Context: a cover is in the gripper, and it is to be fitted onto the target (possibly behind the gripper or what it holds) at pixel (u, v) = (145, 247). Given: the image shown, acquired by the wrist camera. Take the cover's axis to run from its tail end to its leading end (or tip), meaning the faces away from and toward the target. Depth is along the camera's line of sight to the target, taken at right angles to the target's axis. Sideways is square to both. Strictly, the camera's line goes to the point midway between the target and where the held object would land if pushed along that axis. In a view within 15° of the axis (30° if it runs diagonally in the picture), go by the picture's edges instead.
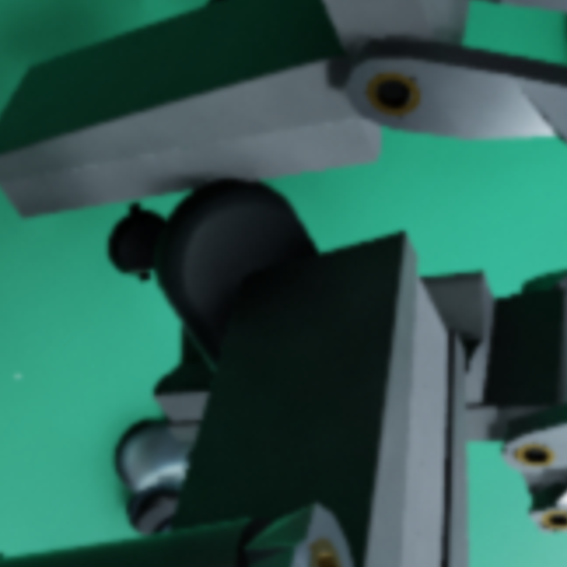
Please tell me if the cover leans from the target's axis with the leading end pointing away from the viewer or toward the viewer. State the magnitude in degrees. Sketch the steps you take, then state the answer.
Leading end at (265, 315)
10 mm back along its center line: (300, 344)
If it were straight, that would be at (304, 347)
The difference has a component of 4.7 px toward the viewer
At about 5.34 px/mm, that's 4.7 / 5.34 = 0.9 mm
Its tail end leans asin(0.9 / 10) = 5° that way, so its leading end points away from the viewer
So: Away, 5°

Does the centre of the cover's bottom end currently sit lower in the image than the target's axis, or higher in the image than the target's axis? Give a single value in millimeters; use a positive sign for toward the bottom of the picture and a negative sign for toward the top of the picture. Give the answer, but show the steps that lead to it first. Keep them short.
Leading end at (265, 315), target at (145, 247)
Gap along the axis ≈ 34.8 mm
Pushed straight on, it lands at (156, 222)
Its miss has a component of 26.1 px toward the top of the picture
Scale that way ≈ 6.1 px/mm
Offset = 26.1 / 6.1 = 4.3 mm
So: -4.3

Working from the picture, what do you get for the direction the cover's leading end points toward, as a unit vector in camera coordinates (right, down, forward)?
[-0.49, -0.38, 0.78]

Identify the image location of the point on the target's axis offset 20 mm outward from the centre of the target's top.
(202, 299)
